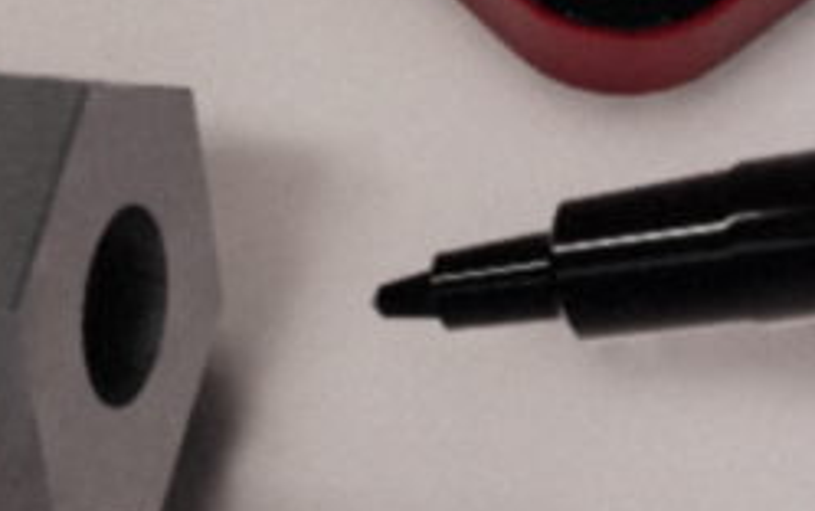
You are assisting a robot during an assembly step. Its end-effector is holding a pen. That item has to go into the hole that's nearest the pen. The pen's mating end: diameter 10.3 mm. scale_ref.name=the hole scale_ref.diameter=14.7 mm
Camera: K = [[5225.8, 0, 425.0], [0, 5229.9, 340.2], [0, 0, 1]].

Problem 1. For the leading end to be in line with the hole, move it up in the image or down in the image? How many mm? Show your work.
Leading end at (370, 304), hole at (125, 306)
Gap along the axis ≈ 19.9 mm
Pushed straight in, it lands at (111, 277)
Its miss has a component of 27.2 px up in the image
Scale that way ≈ 13.98 px/mm
Offset = 27.2 / 13.98 = 1.9 mm
So: down, 1.9 mm
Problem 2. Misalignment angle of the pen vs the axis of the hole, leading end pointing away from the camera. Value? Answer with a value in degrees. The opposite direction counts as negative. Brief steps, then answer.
If it were straight, the pen would be seen about 69° from end-on
It's seen about 73° from end-on
Its tail end leans 73 - 69 = 4° away from the camera, so its leading end points toward the camera
So: -4
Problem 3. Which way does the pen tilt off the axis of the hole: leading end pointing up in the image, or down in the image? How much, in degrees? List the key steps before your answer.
Leading end at (370, 304)
20 mm back along its center line: (644, 261)
If it were straight, that would be at (640, 332)
The difference has a component of 71.1 px up in the image
At about 14.55 px/mm, that's 71.1 / 14.55 = 4.9 mm
Its tail end leans asin(4.9 / 20) = 14° that way, so its leading end points down in the image
So: down, 14°
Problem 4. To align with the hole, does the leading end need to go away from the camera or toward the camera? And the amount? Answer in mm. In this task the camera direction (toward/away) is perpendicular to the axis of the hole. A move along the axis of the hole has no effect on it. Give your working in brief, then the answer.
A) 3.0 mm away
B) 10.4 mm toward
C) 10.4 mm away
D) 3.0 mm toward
Leading end at (370, 304), hole at (125, 306)
Gap along the axis ≈ 19.9 mm
Pushed straight in, it lands at (111, 277)
Its miss has a component of 17.2 px toward the camera
Scale that way ≈ 5.72 px/mm
Offset = 17.2 / 5.72 = 3.0 mm
So: A
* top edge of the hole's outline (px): (136, 203)
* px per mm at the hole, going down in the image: 13.9
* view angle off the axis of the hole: 66°
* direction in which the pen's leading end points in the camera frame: [-0.95, 0.15, 0.28]
